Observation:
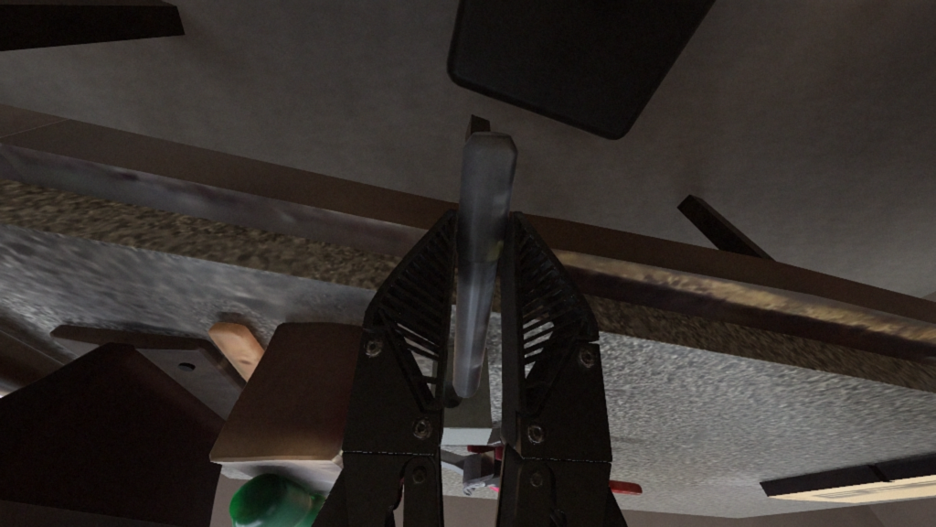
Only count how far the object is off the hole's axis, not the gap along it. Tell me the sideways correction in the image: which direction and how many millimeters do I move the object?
Left, 9.4 mm
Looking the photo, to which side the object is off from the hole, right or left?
Right
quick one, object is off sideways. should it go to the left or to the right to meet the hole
to the left
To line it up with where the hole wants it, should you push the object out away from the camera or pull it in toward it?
Push out
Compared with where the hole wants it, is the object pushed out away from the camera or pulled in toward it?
Pulled in
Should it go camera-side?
No.
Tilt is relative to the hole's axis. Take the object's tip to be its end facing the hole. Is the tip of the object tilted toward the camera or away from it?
toward
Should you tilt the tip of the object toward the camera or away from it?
away
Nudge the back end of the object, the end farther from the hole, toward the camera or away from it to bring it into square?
Toward the camera
